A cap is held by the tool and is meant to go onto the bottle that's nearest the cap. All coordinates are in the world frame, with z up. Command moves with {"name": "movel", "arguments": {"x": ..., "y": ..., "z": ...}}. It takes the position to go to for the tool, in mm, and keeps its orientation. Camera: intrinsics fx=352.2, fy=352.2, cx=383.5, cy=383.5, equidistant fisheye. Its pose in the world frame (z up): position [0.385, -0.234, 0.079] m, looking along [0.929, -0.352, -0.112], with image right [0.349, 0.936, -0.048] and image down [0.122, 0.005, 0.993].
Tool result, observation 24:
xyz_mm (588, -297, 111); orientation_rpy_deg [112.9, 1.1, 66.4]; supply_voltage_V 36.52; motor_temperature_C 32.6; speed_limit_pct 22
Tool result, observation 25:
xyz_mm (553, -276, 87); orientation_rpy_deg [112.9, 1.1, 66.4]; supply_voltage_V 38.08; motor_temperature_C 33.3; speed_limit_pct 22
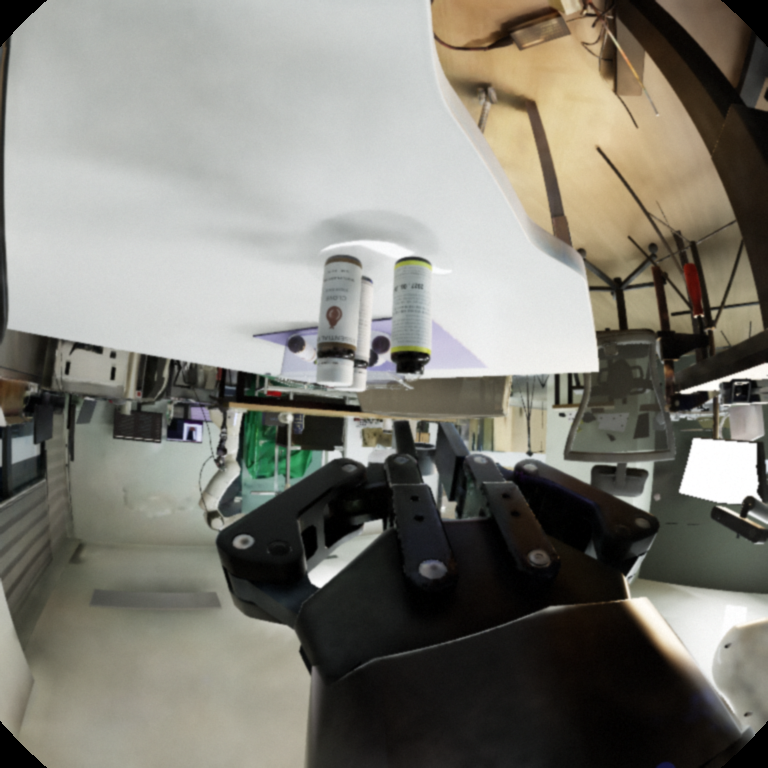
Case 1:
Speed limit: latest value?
22%

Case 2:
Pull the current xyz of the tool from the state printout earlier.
(553, -276, 87)

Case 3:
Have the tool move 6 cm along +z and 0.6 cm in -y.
{"name": "movel", "arguments": {"x": 553, "y": -282, "z": 147}}

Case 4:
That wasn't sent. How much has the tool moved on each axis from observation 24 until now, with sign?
(-35, 21, -24)
